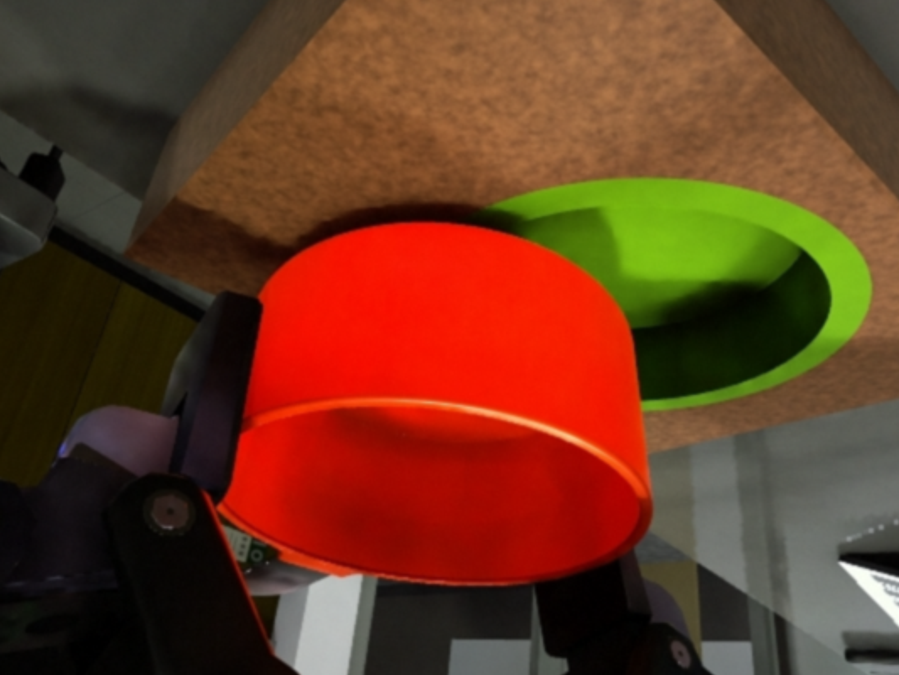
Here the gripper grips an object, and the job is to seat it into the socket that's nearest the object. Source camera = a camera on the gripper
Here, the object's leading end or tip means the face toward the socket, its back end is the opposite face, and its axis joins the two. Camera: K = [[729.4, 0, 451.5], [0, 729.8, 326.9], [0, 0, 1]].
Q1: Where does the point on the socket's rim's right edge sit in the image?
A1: [819, 335]
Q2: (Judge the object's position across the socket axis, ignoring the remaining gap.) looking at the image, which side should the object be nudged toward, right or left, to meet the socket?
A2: right
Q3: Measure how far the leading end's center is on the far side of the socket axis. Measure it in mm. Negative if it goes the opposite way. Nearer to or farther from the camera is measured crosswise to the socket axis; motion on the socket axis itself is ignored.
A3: -5.8
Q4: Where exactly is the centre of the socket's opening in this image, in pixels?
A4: [617, 324]
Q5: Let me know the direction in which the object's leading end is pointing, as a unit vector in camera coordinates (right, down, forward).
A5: [0.09, -0.80, 0.59]
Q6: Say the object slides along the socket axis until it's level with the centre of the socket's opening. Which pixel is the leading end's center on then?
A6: [449, 301]
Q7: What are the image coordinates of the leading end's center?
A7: [443, 346]
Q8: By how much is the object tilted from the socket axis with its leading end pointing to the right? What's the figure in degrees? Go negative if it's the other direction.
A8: -1.3
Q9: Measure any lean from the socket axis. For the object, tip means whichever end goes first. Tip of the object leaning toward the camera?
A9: No
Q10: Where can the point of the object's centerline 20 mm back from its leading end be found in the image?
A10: [432, 440]
